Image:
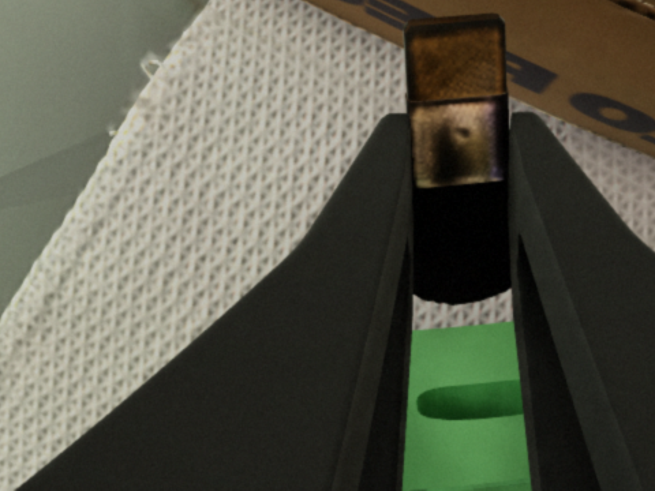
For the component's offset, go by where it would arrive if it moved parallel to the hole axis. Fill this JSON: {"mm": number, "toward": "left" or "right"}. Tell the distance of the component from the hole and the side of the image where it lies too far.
{"mm": 4, "toward": "left"}
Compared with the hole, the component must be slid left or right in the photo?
Right
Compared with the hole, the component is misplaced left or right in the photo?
Left
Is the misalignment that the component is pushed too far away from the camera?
No
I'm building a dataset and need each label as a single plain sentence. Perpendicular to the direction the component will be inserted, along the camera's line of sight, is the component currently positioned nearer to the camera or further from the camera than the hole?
It is positioned nearer to the camera.
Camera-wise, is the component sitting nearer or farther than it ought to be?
nearer
